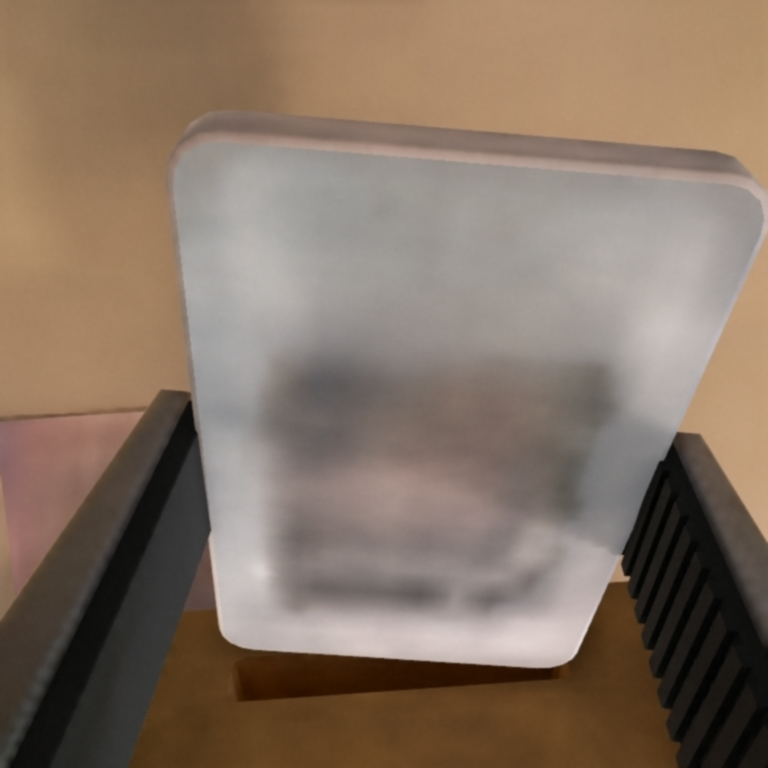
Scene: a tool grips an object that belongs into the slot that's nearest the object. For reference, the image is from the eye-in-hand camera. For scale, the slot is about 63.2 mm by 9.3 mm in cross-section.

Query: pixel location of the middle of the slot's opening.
[398, 668]
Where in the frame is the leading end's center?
[396, 640]
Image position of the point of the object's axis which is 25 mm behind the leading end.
[410, 555]
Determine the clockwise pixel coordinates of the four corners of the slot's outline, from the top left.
[232, 658], [559, 635], [572, 677], [226, 702]
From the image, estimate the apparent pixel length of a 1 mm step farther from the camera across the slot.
4.6
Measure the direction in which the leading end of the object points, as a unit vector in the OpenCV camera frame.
[-0.08, 0.77, 0.63]
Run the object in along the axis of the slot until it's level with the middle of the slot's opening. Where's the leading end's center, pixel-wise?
[397, 668]
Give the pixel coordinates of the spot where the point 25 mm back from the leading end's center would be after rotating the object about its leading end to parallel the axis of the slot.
[392, 541]
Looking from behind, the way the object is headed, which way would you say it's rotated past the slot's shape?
Clockwise.
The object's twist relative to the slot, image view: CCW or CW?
CW
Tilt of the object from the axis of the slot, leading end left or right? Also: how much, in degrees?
6° left
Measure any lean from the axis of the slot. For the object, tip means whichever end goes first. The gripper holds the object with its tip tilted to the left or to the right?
The tip is tilted to the left.
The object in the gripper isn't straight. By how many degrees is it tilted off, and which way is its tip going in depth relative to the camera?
7°, tip away from the camera
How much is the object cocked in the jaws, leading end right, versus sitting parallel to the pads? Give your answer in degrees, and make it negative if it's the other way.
-1
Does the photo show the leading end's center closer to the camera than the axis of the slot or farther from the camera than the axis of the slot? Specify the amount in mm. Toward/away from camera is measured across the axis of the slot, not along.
0 mm
